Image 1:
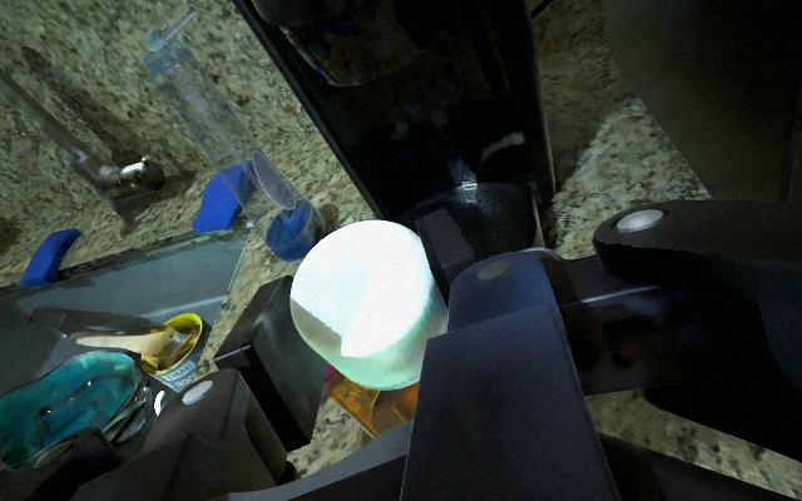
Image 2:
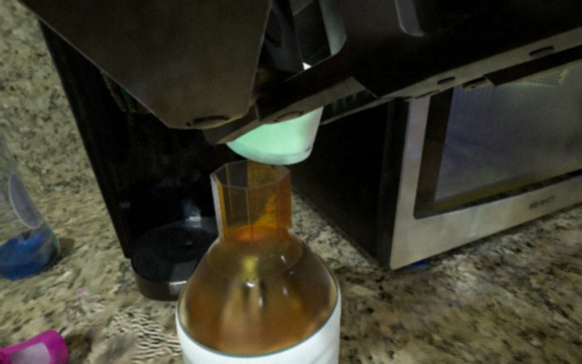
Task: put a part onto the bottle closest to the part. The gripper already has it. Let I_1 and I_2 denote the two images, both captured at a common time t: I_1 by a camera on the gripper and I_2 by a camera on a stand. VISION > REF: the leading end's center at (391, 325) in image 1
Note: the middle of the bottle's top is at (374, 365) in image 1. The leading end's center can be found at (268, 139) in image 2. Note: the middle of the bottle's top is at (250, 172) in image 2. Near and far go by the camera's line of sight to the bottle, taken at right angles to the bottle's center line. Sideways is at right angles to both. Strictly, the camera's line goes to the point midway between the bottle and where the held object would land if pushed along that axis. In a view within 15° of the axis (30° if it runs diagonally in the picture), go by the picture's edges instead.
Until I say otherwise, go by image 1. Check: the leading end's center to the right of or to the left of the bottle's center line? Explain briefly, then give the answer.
Leading end at (391, 325), bottle at (374, 365)
Gap along the axis ≈ 9.2 mm
Pushed straight on, it lands at (405, 345)
Its miss has a component of 37.0 px to the right
Scale that way ≈ 4.01 px/mm
Offset = 37.0 / 4.01 = 9.2 mm
Answer: Right
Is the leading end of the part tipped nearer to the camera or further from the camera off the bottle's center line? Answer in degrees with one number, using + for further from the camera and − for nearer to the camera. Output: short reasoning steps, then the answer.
If it were straight, the part would be seen about 43° from end-on
It's seen about 25° from end-on
Its top leans 43 - 25 = 18° nearer to the camera, so its leading end points further from the camera
Answer: +18
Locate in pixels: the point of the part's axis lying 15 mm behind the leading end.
(374, 300)
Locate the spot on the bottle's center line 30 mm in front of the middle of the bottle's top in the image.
(315, 293)
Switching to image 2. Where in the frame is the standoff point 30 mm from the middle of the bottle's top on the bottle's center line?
(242, 79)
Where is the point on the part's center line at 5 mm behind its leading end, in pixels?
(271, 126)
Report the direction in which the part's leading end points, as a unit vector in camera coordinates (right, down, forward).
[-0.22, 0.79, 0.56]
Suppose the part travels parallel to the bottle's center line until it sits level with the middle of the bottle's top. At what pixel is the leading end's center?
(269, 164)
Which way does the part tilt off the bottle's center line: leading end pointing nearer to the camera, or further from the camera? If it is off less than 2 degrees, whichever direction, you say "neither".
Further
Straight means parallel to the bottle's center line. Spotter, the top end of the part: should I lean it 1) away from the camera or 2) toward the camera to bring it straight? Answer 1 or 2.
1
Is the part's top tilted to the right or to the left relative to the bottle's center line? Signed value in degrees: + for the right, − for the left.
+13
